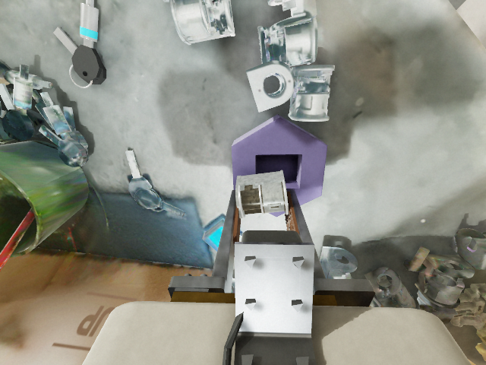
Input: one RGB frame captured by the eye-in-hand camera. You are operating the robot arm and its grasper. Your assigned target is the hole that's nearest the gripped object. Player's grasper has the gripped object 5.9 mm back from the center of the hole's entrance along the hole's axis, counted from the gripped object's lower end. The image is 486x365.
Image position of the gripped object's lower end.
[261, 187]

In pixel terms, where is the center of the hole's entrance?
[277, 171]

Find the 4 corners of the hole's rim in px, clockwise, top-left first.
[255, 154], [302, 154], [299, 188], [255, 188]

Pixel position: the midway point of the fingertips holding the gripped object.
[262, 203]

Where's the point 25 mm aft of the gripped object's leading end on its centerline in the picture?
[262, 206]

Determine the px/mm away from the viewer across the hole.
1.1

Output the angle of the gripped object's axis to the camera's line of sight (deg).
33°

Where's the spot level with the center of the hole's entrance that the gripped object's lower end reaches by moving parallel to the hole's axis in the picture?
[261, 184]

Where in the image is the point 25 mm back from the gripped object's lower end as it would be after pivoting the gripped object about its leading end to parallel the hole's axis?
[262, 201]

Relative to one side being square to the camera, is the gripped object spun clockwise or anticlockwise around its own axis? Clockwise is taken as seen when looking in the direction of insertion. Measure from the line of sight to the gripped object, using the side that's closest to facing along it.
Anticlockwise

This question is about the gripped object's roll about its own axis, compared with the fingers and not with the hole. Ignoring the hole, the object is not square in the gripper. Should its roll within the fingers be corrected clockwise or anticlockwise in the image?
Clockwise

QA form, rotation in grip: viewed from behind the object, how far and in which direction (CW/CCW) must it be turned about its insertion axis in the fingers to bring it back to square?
8° CW

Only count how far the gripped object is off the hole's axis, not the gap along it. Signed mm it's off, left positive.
14.9 mm

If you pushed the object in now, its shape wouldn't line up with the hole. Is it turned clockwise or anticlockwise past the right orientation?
It's turned anticlockwise past it.

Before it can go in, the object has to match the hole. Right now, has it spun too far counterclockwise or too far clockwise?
counterclockwise

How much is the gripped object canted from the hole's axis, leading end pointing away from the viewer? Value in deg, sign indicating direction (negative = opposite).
-9

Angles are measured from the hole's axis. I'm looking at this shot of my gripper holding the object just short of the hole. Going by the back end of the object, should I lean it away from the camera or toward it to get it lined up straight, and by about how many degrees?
Toward the camera, 9°

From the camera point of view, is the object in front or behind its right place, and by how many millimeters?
Behind, 9.8 mm

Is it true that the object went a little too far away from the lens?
Yes
